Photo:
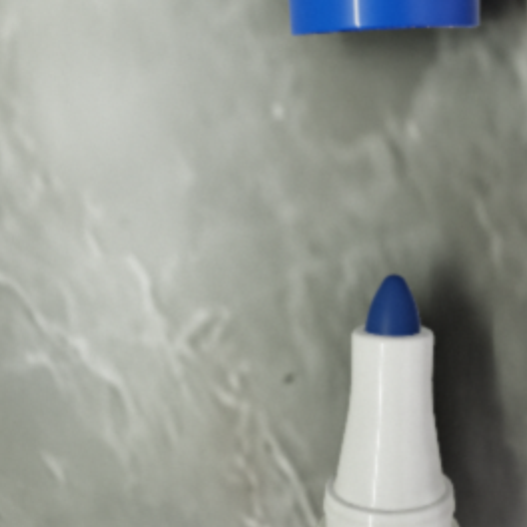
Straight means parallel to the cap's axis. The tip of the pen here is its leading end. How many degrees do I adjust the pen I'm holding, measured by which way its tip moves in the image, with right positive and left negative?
-4°
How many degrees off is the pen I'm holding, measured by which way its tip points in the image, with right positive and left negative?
4°
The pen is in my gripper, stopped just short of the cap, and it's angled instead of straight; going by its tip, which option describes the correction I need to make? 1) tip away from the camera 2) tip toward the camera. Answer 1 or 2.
2
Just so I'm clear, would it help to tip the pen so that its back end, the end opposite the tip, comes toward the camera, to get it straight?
No
